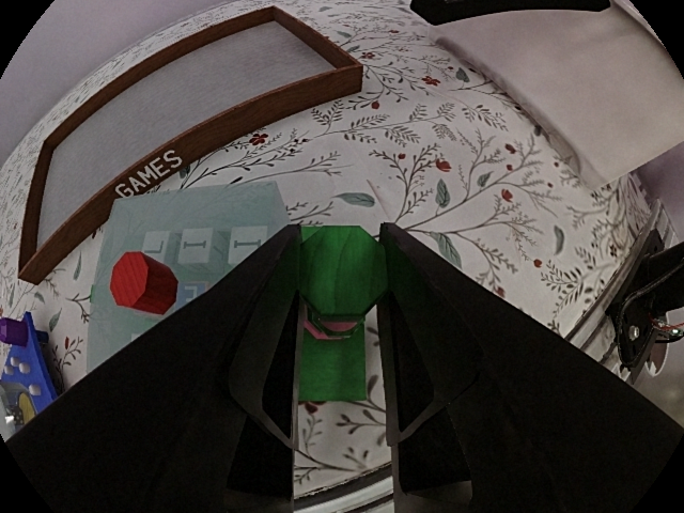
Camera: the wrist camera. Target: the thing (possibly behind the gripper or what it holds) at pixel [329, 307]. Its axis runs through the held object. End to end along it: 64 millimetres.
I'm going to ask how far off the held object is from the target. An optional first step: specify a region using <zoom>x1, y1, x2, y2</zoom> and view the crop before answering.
<zoom>260, 220, 410, 370</zoom>
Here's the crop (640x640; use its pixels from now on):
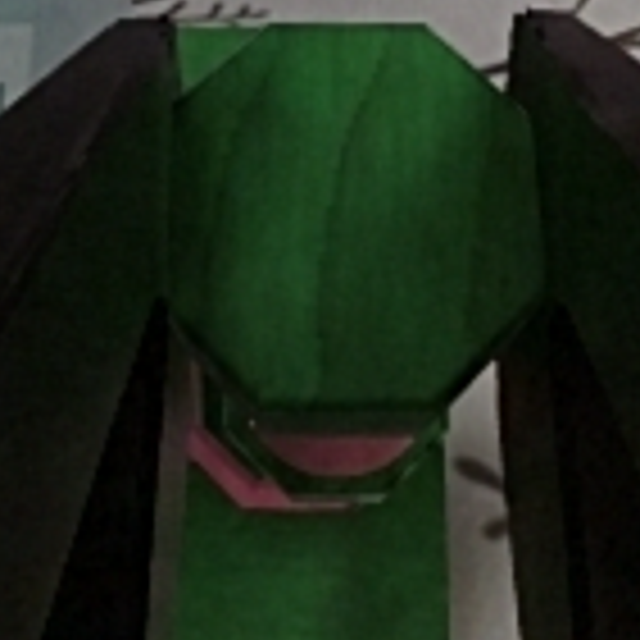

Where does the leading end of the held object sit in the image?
(336, 400)

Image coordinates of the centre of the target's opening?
(298, 375)

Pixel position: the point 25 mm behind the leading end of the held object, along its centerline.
(338, 352)

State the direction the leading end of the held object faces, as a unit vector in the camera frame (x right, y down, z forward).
[-0.02, 0.37, 0.93]

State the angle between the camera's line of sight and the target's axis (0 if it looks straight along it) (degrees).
7.5 degrees

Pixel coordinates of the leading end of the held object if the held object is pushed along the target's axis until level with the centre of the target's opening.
(336, 412)

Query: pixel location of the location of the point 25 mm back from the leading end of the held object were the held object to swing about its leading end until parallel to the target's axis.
(336, 370)

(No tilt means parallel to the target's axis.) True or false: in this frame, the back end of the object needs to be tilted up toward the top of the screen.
False

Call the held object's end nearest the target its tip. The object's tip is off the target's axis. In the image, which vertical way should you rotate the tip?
Up

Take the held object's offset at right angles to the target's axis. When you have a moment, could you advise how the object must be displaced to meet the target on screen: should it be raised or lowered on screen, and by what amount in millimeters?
Raised, 4 mm

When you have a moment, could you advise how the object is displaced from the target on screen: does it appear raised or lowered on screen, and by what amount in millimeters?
Lowered, 4 mm
